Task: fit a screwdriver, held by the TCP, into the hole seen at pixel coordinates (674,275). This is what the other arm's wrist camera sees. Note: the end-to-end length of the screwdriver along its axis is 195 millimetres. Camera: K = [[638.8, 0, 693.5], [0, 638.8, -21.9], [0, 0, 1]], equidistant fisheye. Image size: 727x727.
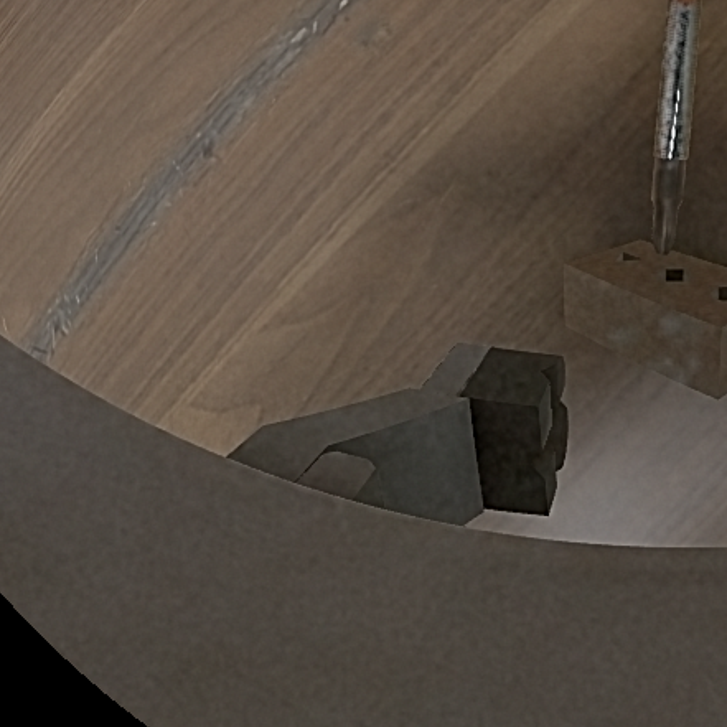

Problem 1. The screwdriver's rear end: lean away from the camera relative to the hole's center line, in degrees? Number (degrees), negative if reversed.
5

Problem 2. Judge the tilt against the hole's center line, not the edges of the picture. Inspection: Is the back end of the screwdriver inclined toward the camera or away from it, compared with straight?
The back end is inclined 5° away from the camera.

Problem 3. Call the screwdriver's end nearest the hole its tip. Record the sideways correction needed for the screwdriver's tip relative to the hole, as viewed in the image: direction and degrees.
Right, 4°

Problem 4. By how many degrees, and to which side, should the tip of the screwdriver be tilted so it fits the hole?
4° to the right

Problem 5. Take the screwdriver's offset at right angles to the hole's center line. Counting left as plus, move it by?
-3 mm

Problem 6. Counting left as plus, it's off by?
3 mm

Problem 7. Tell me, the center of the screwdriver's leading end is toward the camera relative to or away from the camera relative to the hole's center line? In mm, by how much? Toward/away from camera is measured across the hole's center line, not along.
6 mm toward

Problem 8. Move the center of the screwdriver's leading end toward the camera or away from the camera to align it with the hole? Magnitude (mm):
6 mm away
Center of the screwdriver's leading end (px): (662, 254)
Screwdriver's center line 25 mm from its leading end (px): (670, 154)
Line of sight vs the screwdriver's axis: 74°
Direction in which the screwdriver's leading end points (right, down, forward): [-0.09, 0.98, -0.16]
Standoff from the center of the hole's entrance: 8 mm
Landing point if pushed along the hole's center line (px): (661, 284)
